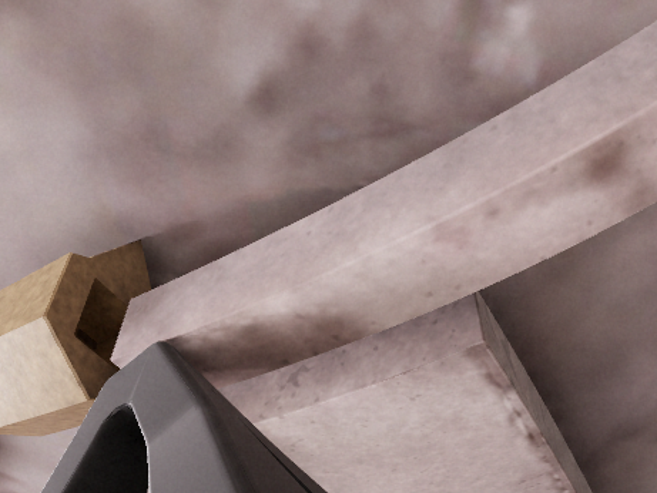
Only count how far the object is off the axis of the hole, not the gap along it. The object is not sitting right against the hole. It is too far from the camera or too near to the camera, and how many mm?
Too near to the camera, by 4.4 mm.
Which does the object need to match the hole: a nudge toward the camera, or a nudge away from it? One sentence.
It needs a nudge away from the camera.
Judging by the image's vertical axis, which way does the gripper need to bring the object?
Up
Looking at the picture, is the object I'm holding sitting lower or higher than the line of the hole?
lower
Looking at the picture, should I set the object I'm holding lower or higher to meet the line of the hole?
higher
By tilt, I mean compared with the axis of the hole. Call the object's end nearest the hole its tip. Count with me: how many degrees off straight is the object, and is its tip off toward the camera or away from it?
2 degrees, away from the camera.
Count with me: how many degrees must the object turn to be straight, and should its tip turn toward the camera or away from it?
2 degrees, toward the camera.
